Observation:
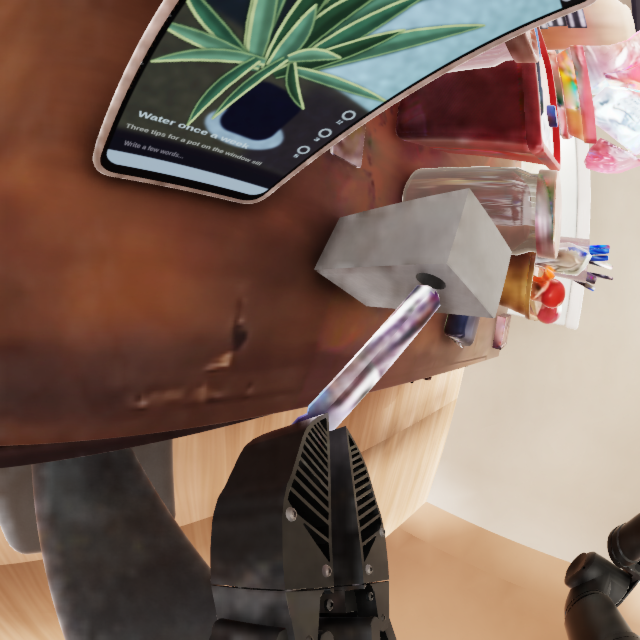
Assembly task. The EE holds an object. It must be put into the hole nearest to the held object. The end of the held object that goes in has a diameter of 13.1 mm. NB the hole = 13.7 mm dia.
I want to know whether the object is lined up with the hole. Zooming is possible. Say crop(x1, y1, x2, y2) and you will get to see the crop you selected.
crop(360, 250, 520, 410)
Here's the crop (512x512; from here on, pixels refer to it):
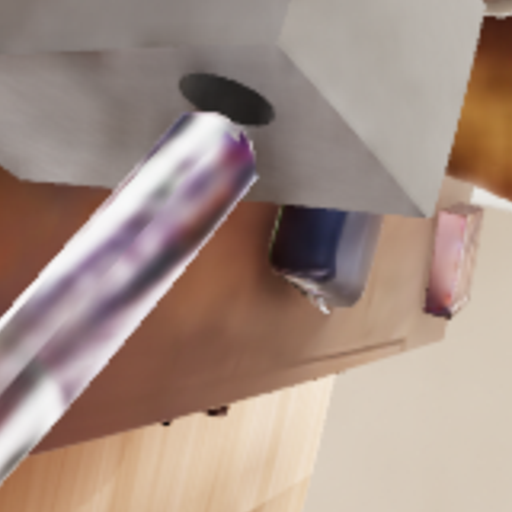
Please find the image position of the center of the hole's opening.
[226, 100]
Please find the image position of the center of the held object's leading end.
[228, 133]
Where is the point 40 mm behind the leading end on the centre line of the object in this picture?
[30, 366]
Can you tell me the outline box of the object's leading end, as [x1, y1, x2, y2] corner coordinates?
[195, 104, 261, 162]
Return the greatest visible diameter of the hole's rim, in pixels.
103 px
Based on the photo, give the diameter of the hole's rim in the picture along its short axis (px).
41 px
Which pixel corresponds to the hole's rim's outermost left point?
[177, 82]
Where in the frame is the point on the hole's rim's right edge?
[274, 118]
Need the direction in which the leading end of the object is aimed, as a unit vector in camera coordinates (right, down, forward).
[0.67, -0.73, 0.10]
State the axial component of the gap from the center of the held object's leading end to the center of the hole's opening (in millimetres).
4.3 mm
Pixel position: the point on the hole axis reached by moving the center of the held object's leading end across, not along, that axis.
[216, 128]
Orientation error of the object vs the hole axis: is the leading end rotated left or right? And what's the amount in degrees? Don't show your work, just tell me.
Right, 18°
